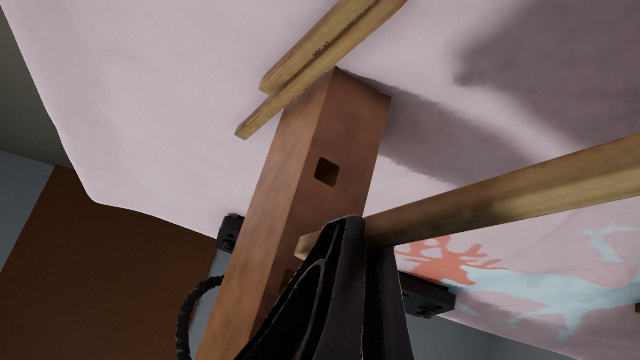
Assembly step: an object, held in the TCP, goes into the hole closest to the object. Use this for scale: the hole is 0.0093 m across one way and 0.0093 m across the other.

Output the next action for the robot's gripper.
Roll the object 3 degrees anticlockwise, as seen from its back end. Shift the object 10 mm toward the bottom of the picture and 3 mm further from the camera. Then slide it straight in.

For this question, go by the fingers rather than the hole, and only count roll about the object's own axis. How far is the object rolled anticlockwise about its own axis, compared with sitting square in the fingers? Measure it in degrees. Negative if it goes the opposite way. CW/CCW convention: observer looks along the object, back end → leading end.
-2

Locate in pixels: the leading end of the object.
(304, 250)

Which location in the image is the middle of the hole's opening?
(293, 285)

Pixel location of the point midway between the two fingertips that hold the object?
(359, 228)

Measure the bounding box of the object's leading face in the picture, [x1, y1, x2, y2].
[292, 235, 316, 264]

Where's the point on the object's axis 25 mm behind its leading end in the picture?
(350, 238)

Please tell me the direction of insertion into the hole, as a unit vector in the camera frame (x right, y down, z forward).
[-0.50, 0.26, 0.83]

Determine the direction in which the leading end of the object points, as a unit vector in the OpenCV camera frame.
[-0.50, 0.24, 0.83]

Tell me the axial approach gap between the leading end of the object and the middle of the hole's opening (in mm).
17

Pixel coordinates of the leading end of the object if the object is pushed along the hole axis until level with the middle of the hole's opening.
(279, 257)
